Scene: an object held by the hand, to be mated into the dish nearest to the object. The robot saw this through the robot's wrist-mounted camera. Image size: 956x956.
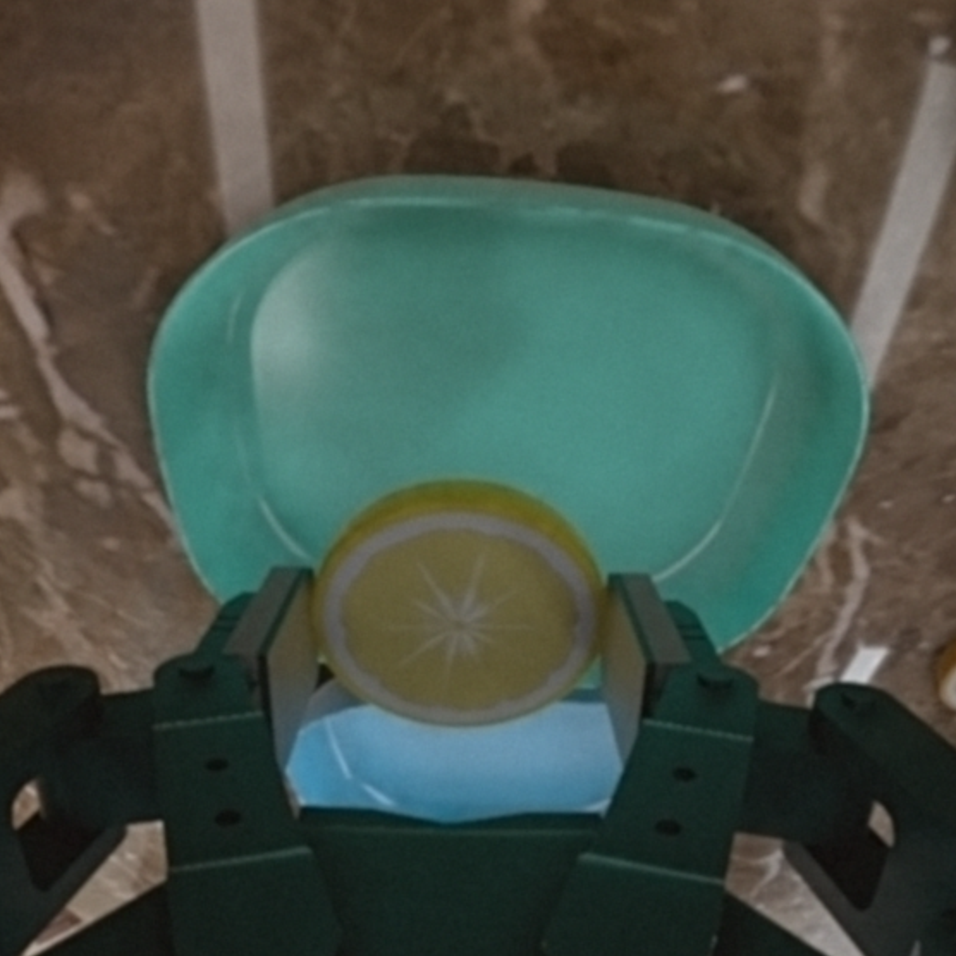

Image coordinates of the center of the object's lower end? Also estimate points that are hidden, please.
[460, 596]
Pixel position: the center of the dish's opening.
[500, 510]
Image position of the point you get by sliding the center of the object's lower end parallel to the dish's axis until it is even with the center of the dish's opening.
[464, 512]
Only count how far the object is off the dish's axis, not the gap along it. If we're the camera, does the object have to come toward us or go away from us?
toward us
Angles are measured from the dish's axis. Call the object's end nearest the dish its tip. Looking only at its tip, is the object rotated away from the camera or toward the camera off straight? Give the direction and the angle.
Away from the camera, 16°
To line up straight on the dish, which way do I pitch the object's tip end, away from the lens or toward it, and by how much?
Toward the lens, 16°
